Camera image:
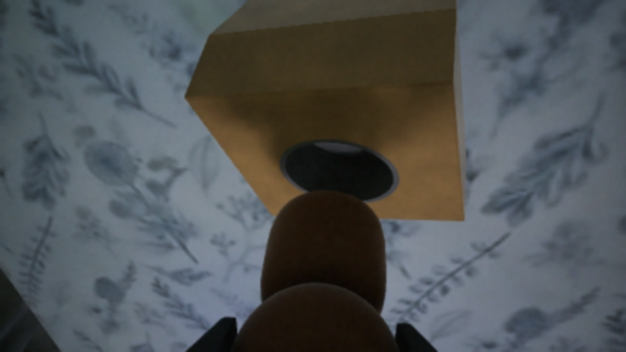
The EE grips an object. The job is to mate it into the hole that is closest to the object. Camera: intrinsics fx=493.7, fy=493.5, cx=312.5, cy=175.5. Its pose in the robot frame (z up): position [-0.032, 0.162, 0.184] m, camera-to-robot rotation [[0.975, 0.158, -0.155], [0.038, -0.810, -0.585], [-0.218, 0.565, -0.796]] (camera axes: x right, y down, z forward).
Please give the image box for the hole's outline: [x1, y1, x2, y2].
[284, 142, 393, 201]
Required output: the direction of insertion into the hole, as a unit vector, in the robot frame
[-0.04, 0.40, -0.92]
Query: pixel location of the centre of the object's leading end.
(327, 231)
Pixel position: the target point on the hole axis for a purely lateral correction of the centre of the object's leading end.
(328, 232)
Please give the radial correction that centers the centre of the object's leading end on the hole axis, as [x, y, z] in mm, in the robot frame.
[0.1, -0.2, -0.1]
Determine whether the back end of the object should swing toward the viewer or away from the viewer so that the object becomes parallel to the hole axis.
Away
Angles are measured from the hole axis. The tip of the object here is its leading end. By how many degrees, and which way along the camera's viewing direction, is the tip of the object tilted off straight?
28° away from the camera
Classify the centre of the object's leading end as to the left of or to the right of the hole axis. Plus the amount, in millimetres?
Left, 0.2 mm
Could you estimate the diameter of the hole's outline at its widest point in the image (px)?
109 px
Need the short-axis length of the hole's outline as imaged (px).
56 px
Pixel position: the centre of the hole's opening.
(338, 174)
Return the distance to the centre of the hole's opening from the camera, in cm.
15.1 cm
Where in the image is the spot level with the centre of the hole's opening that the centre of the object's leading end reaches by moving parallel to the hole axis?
(338, 174)
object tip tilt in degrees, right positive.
-3
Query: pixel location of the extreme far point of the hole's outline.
(333, 199)
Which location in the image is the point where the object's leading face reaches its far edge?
(322, 271)
